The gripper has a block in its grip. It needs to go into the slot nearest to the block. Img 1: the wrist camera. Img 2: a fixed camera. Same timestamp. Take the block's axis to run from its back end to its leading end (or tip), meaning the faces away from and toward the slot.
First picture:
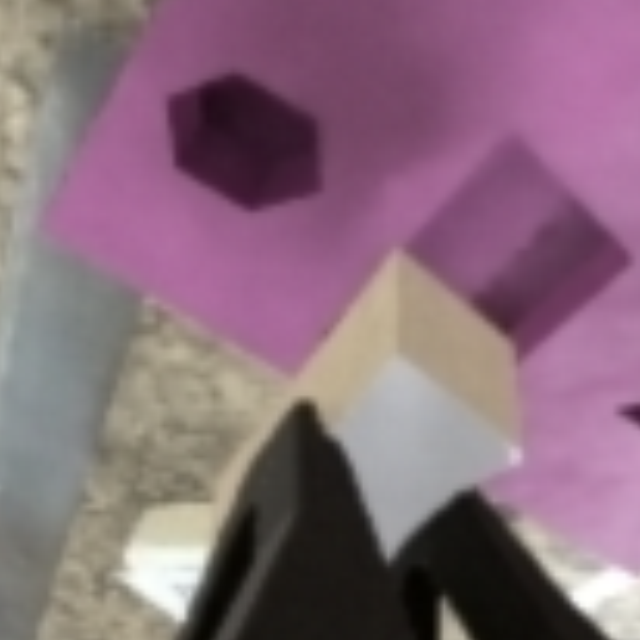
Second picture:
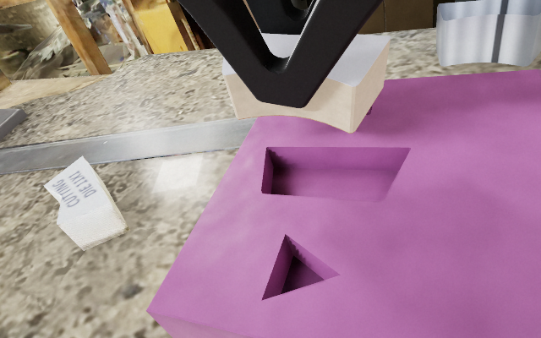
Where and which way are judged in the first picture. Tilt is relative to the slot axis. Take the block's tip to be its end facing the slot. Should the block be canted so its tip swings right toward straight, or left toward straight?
Right
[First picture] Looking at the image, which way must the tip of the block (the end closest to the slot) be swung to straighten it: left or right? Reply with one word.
right
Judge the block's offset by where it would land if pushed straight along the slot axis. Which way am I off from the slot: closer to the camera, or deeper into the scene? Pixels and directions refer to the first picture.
Deeper into the scene.
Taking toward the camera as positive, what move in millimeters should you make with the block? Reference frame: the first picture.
3 mm
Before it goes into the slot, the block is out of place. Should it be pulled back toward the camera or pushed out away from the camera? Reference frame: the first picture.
Pulled back
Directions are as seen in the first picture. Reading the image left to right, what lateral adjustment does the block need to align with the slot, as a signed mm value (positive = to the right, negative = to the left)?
+9 mm
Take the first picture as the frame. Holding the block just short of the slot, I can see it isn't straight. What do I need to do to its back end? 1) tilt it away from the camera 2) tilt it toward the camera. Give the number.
1
